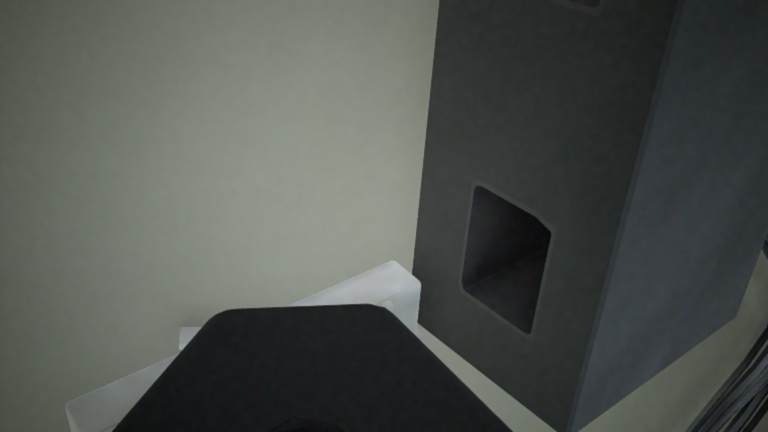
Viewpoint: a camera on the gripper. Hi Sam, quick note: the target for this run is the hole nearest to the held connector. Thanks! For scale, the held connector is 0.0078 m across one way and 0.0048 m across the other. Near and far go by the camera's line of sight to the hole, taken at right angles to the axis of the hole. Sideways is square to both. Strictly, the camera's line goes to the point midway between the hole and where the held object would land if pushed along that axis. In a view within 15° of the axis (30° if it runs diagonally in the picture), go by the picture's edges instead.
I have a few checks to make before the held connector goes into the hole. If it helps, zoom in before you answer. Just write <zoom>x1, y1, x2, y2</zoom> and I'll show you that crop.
<zoom>360, 120, 650, 410</zoom>
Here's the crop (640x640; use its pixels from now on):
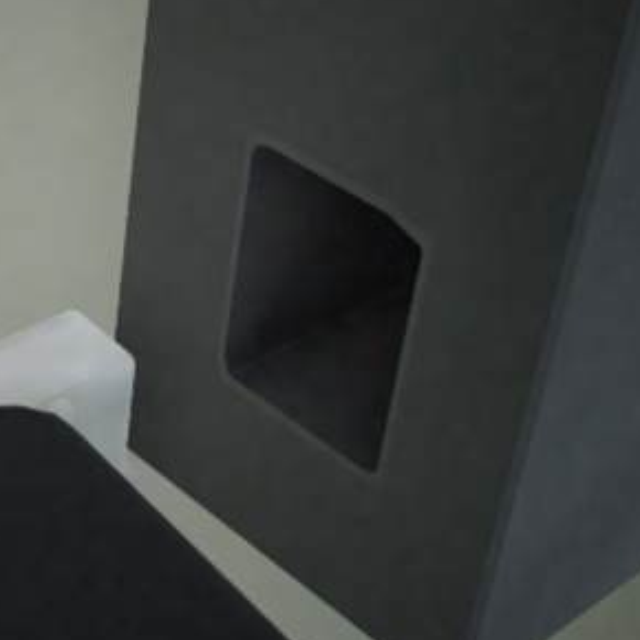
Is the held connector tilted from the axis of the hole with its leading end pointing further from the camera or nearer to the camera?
nearer
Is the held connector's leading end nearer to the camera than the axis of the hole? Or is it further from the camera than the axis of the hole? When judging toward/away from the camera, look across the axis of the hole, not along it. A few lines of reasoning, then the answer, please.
Leading end at (113, 401), hole at (315, 308)
Gap along the axis ≈ 9.1 mm
Pushed straight in, it lands at (262, 330)
Its miss has a component of 56.4 px further from the camera
Scale that way ≈ 14.78 px/mm
Offset = 56.4 / 14.78 = 3.8 mm
Answer: further
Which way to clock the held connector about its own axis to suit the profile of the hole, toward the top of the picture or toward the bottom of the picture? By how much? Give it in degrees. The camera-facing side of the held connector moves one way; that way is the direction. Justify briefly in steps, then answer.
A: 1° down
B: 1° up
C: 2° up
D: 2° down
Across its leading end, its midline runs from (78, 371) to (150, 433)
Matched to the hole, that would run from (78, 372) to (150, 431)
So it's rolled about 2° toward the bottom of the picture
Answer: C
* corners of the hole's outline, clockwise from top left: (254, 138), (426, 235), (375, 478), (221, 370)
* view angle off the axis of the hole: 48°
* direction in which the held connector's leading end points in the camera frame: [0.79, -0.31, 0.53]
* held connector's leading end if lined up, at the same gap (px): (163, 381)
